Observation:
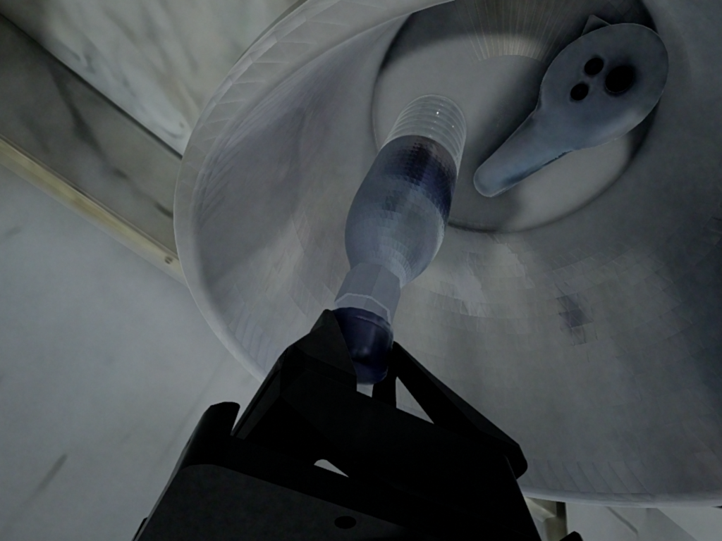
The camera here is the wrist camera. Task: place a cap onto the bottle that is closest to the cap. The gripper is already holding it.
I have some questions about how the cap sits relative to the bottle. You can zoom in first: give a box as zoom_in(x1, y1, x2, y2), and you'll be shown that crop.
zoom_in(300, 270, 420, 390)
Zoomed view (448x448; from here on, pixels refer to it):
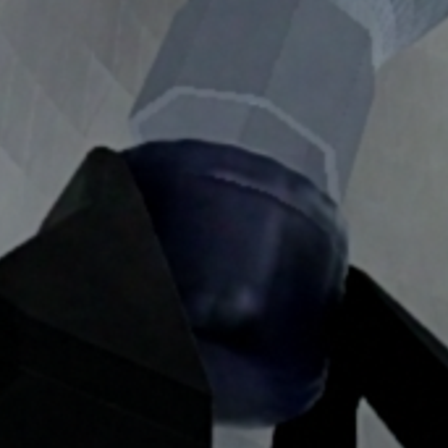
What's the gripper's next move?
Tilt the cap's tail end 5.0° left and 3.9° to the near side, pivoting on its leading end. Move the cap 5.4 mm to the near side. Then push it straight on.
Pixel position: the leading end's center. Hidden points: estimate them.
[222, 205]
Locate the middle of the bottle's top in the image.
[234, 163]
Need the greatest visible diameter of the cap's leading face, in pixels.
255
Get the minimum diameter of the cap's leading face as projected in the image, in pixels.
130
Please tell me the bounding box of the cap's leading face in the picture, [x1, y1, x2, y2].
[100, 129, 349, 271]
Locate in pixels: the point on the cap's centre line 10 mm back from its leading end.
[205, 272]
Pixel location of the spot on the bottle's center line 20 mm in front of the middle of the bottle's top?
[186, 292]
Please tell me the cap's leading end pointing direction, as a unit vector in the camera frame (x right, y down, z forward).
[0.22, -0.75, 0.62]
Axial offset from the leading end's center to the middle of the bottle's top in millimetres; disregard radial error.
2.9 mm
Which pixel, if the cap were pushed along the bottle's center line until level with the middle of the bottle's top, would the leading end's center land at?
[229, 187]
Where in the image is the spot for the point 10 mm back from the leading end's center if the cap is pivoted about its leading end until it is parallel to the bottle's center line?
[199, 268]
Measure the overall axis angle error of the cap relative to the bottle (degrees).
6.3
